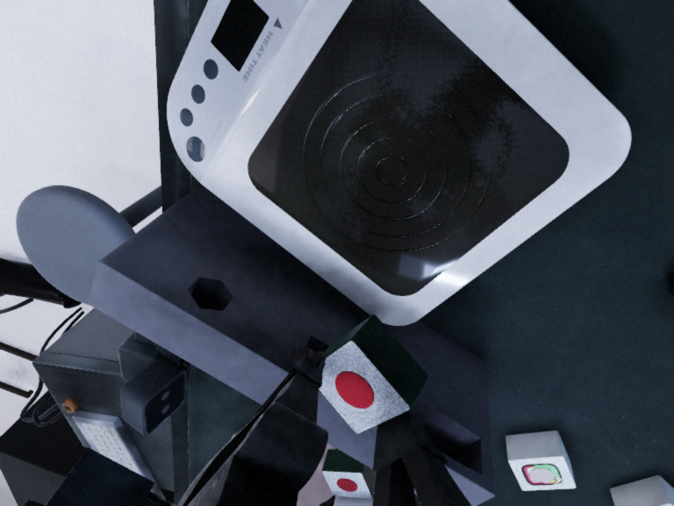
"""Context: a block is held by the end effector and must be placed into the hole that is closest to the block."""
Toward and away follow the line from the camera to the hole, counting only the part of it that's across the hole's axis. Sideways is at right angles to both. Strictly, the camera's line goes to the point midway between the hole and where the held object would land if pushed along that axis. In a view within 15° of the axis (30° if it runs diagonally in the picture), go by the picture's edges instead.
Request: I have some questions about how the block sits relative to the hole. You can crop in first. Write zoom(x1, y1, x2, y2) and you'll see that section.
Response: zoom(210, 240, 470, 500)
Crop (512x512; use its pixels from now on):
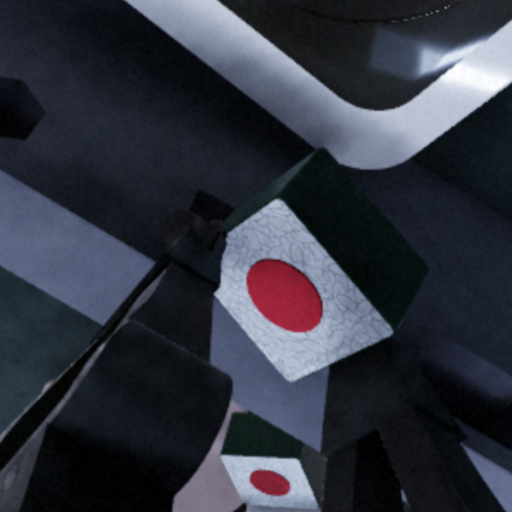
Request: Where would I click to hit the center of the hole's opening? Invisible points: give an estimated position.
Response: (246, 253)
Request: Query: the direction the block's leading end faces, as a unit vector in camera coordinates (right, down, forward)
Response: [-0.56, 0.54, 0.62]
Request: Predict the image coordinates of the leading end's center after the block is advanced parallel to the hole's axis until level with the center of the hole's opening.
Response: (238, 316)
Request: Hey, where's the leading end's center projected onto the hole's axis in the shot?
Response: (266, 231)
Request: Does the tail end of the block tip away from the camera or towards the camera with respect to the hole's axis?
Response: towards
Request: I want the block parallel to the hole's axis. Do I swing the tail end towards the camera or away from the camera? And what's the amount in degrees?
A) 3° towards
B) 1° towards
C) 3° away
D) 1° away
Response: C
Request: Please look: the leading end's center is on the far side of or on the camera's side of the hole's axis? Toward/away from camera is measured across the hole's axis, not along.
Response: camera's side
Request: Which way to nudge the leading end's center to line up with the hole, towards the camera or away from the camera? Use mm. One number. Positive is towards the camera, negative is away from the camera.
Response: -16.8
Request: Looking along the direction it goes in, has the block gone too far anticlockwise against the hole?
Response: No
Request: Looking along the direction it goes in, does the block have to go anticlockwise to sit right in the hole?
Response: Yes
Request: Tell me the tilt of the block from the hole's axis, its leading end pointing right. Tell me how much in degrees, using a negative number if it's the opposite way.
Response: -9
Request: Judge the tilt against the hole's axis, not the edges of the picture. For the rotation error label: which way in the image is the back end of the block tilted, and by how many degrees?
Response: Right, 9°
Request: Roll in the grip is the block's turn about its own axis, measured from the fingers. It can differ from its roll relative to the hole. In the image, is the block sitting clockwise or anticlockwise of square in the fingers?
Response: clockwise
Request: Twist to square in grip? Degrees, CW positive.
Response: -20°
